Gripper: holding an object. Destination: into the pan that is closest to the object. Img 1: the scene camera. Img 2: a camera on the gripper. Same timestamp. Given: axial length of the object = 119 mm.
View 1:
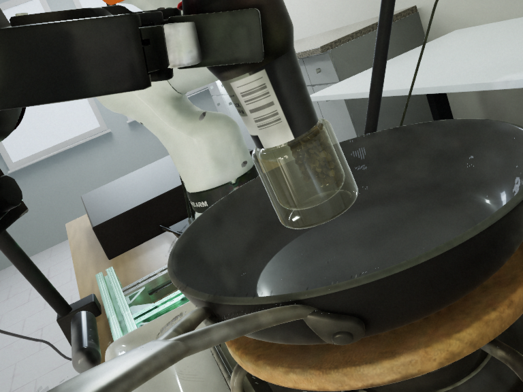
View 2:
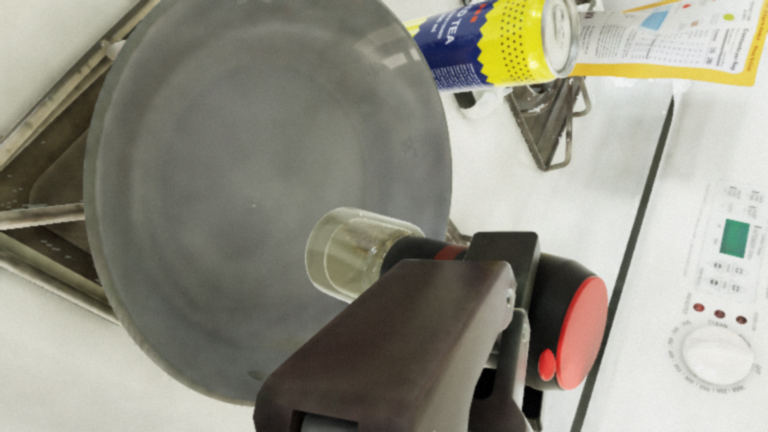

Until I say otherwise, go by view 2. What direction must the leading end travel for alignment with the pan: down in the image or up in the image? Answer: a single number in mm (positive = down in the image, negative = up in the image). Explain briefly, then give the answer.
Leading end at (338, 249), pan at (330, 191)
Gap along the axis ≈ 4.0 mm
Pushed straight in, it lands at (332, 247)
Its miss has a component of 55.2 px down in the image
Scale that way ≈ 2.05 px/mm
Offset = 55.2 / 2.05 = 26.9 mm
Answer: -26.9
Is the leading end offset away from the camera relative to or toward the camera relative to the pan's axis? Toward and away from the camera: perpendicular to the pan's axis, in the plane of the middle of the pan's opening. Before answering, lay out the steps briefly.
View 2: leading end at (338, 249), pan at (330, 191)
View 1: leading end at (320, 207), pan at (339, 191)
Let g be the gap along the axis, d the offset away from view 2's camera, and s the offset downward in view 2
s ≈ 27.0 mm
In view 2 it looks 5.8 mm out along the axis: 0.65 g + 0.76 d - 0.07 s = 5.8
In view 1 it looks -4.6 mm out along the axis: 0.94 g - 0.21 d - 0.26 s = -4.6
Solving: g = 4.1 mm, d = 6.6 mm
Answer: Away
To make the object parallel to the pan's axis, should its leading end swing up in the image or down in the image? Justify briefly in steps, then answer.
Leading end at (338, 249)
50 mm back along its center line: (416, 276)
If it were straight, that would be at (418, 265)
The difference has a component of 10.9 px down in the image
At about 2.42 px/mm, that's 10.9 / 2.42 = 4.5 mm
Its back end leans asin(4.5 / 50) = 5° that way, so its leading end points up in the image
Answer: Down
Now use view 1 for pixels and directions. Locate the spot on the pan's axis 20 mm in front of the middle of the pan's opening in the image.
(327, 159)
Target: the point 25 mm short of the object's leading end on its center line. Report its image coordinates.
(301, 165)
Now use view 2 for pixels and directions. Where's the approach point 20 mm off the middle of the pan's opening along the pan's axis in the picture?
(359, 194)
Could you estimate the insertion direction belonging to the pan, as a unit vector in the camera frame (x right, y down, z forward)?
[-0.73, -0.09, 0.68]
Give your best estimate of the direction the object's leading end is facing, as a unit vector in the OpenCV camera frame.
[-0.72, -0.18, 0.67]
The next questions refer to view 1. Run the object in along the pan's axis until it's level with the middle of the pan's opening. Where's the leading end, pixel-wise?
(322, 214)
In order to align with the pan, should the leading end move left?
No
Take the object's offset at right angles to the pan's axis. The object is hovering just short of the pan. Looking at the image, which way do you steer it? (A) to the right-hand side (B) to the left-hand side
A
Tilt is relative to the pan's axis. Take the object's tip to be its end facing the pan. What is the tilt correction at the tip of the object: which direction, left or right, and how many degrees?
Left, 3°
